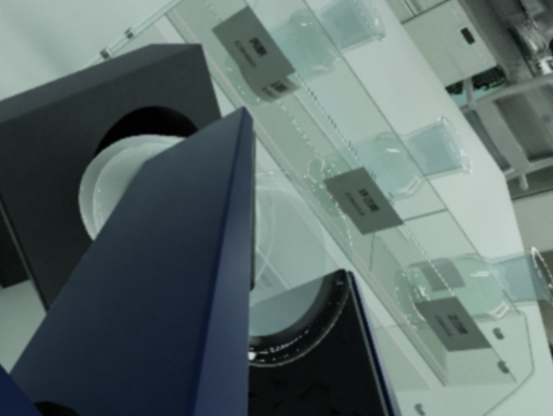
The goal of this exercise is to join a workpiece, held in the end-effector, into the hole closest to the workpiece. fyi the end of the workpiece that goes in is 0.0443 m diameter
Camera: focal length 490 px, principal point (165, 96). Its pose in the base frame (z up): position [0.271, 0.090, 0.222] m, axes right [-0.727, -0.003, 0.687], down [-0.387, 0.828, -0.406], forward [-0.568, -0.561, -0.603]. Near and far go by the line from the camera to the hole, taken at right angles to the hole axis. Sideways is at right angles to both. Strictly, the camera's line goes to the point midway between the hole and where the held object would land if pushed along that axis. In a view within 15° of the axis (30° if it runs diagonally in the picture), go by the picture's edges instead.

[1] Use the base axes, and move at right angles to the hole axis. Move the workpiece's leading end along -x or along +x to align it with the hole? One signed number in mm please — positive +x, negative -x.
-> -3.5
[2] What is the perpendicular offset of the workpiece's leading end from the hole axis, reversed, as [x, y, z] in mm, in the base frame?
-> [-3.5, -8.0, 6.3]
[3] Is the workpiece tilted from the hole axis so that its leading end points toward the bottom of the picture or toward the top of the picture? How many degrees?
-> Down, 2.6 degrees
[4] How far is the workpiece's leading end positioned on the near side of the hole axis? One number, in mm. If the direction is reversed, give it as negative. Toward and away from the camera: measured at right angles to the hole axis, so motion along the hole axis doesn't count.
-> +2.1
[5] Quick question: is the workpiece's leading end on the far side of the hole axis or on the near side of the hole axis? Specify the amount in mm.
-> Near side, 2.1 mm
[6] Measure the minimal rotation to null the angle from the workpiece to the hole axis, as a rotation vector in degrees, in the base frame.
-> [-4, -8, 7]
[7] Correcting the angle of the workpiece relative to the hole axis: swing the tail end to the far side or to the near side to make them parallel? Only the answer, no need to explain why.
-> Far side
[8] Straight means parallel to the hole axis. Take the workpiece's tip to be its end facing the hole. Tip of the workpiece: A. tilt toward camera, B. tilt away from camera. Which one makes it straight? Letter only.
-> A
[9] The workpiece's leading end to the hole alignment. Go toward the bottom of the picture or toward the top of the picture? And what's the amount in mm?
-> Up, 10.5 mm
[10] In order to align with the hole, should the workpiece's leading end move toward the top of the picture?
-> Yes
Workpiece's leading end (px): (139, 196)
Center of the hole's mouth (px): (152, 169)
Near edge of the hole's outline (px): (101, 138)
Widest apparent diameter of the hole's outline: 129 px
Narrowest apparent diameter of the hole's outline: 110 px
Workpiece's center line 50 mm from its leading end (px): (193, 224)
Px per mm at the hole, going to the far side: 2.4
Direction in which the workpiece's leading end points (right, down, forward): [-0.33, 0.05, 0.94]
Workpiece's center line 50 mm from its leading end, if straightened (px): (216, 248)
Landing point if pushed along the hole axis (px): (133, 192)
